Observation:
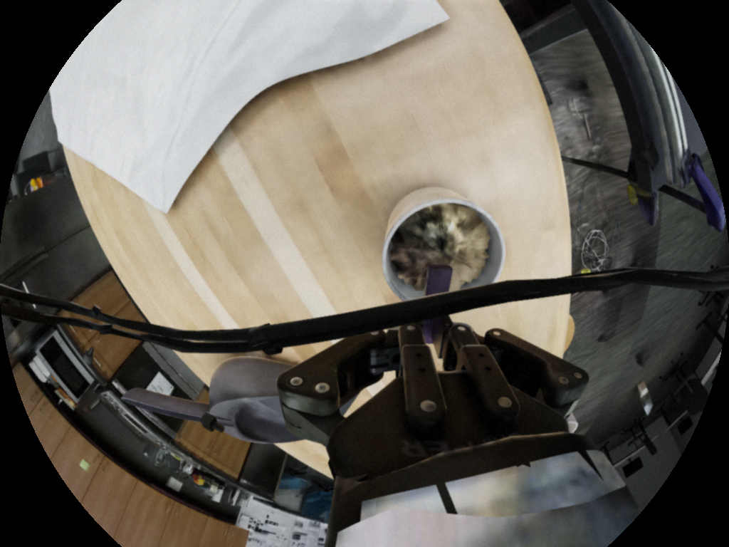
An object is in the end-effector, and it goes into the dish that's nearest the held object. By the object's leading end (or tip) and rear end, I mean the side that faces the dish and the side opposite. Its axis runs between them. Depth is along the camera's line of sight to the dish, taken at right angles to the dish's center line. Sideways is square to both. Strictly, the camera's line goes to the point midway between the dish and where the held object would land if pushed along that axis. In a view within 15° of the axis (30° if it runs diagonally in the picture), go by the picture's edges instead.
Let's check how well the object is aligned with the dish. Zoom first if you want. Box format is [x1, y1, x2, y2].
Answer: [290, 160, 590, 460]
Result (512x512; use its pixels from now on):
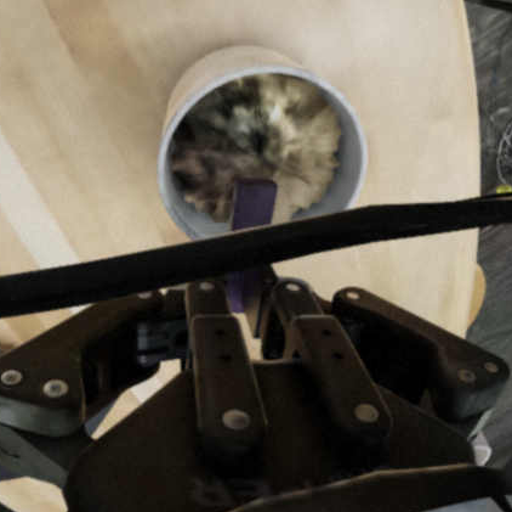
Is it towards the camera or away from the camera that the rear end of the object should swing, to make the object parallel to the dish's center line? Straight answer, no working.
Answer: Away
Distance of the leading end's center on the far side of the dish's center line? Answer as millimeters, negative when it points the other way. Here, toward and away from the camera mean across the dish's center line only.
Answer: 19
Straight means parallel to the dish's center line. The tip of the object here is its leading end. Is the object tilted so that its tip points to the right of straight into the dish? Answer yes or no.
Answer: no
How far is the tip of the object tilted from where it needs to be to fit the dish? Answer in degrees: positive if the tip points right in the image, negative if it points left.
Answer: -2.8°
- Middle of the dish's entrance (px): (266,174)
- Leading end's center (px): (243,245)
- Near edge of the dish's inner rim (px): (235,78)
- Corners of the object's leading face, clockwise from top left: (235,176), (273,179), (248,303), (215,301)
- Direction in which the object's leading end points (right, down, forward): [0.09, -0.37, 0.93]
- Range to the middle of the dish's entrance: 16.5 cm
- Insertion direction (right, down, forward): [0.09, -0.49, 0.87]
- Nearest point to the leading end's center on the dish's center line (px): (273,190)
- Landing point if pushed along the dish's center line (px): (239,226)
